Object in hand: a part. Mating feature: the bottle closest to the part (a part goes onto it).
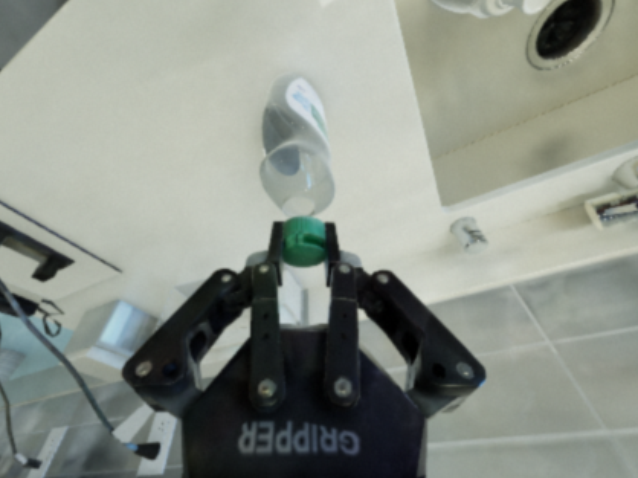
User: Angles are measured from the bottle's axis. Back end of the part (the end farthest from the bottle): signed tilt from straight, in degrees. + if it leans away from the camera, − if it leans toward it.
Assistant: 11°
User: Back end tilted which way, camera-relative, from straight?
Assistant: Away from the camera.
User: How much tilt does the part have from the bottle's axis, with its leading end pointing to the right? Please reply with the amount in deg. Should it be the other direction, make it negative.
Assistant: 1
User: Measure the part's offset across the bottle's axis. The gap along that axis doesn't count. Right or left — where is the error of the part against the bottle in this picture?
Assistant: Right
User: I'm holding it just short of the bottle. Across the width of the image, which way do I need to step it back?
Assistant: To the left.
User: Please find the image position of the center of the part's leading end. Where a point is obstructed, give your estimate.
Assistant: (303, 229)
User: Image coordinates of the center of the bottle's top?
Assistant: (298, 205)
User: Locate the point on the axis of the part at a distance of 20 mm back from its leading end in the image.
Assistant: (303, 256)
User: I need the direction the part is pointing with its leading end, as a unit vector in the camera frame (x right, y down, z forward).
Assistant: [0.00, -0.82, 0.57]
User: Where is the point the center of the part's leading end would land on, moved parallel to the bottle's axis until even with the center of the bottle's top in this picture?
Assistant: (302, 203)
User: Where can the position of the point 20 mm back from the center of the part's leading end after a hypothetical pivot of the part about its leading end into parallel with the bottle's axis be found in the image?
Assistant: (304, 253)
